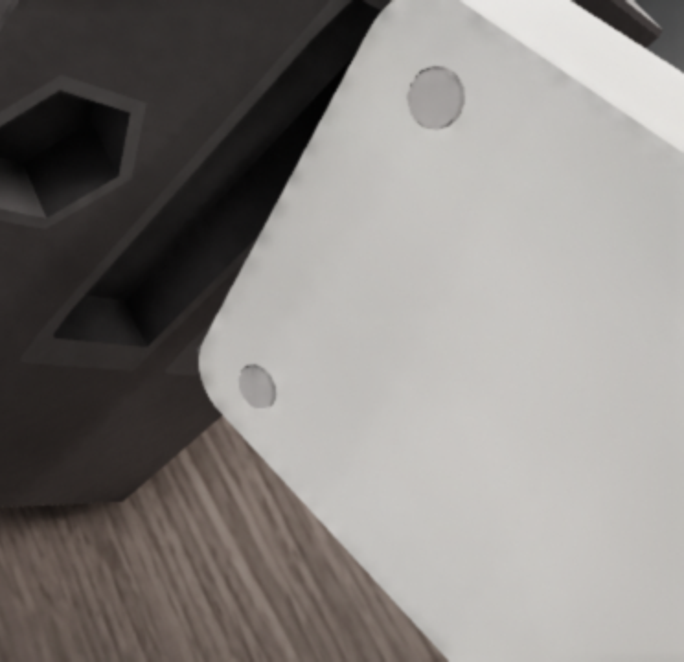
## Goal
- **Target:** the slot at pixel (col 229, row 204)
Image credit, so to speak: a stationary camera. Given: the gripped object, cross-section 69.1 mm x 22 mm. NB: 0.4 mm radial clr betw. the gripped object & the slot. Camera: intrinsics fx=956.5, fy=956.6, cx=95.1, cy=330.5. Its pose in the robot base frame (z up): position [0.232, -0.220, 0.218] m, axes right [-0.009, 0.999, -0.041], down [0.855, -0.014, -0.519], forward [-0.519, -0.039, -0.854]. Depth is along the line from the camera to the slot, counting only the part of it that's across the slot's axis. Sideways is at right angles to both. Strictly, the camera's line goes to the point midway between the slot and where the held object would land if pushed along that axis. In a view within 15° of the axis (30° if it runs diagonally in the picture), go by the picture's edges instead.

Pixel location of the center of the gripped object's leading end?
(320, 189)
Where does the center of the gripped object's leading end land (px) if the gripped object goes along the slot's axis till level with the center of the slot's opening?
(294, 148)
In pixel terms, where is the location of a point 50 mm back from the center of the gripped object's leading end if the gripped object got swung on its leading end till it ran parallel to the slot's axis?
(523, 505)
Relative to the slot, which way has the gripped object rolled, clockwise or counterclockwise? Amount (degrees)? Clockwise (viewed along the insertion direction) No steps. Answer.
counterclockwise, 15°
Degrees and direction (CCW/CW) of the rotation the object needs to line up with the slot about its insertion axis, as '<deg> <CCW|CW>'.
15 CW
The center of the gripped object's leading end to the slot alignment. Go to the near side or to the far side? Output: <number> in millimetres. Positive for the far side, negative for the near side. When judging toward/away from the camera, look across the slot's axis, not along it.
+3.7
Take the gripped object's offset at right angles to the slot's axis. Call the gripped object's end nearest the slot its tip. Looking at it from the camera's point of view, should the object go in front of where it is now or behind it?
behind
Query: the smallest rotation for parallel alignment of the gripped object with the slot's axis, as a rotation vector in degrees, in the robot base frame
[0, 0, -16]
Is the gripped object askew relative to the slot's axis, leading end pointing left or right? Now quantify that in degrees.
left, 15°
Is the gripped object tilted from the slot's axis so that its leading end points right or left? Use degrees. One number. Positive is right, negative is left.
-15
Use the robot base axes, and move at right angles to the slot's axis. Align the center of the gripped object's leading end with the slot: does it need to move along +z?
no
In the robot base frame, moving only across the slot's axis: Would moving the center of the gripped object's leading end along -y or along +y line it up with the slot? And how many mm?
-y, 8.8 mm
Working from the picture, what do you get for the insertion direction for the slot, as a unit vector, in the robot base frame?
[-0.94, -0.35, 0.00]
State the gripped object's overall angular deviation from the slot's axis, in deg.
16°
